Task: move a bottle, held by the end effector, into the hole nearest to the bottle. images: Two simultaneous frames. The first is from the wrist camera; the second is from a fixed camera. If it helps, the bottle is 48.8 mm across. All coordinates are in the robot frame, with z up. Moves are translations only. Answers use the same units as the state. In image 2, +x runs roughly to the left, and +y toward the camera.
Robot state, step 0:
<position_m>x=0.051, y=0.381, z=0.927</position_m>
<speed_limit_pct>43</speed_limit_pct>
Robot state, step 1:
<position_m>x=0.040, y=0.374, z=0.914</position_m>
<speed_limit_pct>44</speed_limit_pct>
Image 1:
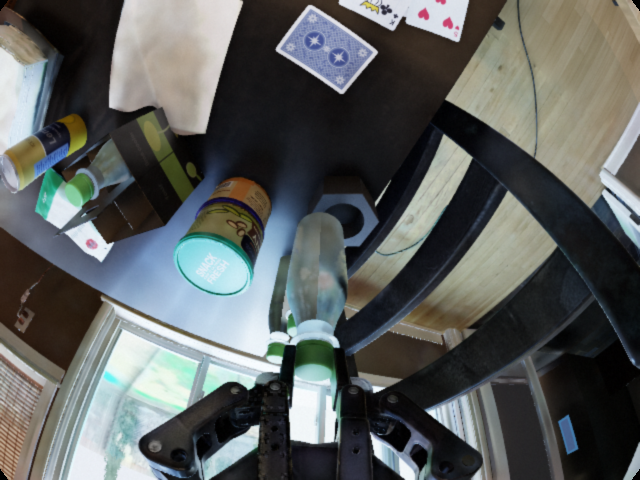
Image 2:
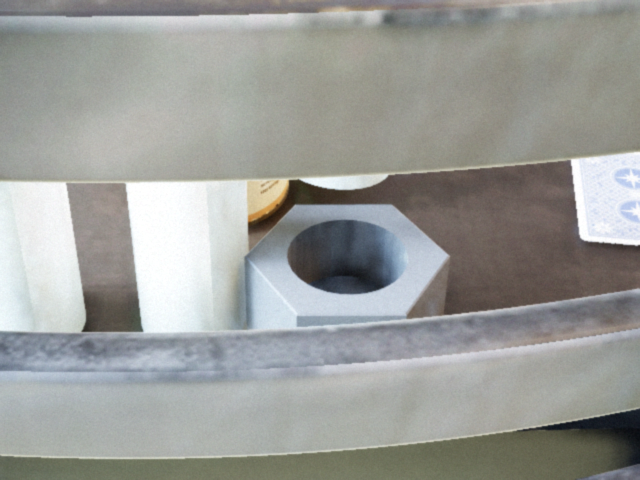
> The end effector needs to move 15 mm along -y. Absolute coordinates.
x=0.040, y=0.359, z=0.914
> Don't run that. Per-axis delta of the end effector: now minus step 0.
x=-0.011, y=-0.007, z=-0.013
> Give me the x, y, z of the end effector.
x=0.040, y=0.374, z=0.914
